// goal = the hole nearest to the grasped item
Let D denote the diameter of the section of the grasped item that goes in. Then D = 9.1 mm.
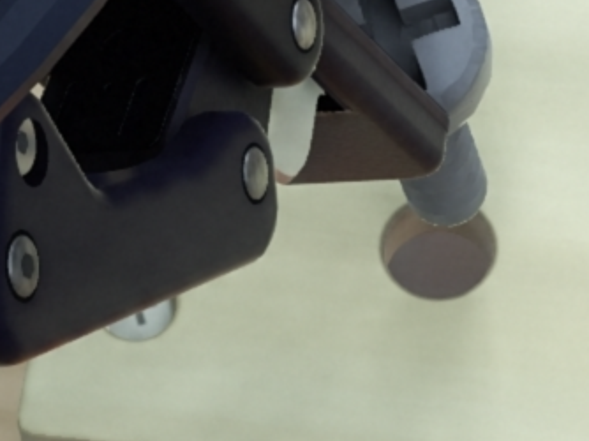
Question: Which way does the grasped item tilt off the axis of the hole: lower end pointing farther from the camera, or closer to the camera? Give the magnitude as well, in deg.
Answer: Farther, 7°
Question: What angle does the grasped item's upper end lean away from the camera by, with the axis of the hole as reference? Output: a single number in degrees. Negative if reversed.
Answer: -7
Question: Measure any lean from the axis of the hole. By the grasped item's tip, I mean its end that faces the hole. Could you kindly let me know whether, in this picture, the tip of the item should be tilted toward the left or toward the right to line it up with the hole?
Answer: The tip should be tilted toward the left.
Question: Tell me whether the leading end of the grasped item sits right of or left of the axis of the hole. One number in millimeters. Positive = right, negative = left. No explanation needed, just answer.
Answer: 1.5
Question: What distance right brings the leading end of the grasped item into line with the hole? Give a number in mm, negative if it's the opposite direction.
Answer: -1.5
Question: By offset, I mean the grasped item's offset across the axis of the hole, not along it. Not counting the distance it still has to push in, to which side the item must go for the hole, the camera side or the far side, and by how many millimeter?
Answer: To the camera side, 2.4 mm.
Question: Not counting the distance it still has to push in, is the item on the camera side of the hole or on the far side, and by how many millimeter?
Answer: On the far side, 2.4 mm.
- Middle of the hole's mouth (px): (438, 247)
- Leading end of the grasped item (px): (451, 201)
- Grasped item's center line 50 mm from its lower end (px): (389, 34)
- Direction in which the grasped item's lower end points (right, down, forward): [0.15, 0.33, 0.93]
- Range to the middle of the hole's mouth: 60.8 cm
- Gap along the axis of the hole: 6.6 mm
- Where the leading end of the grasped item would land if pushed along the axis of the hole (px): (451, 228)
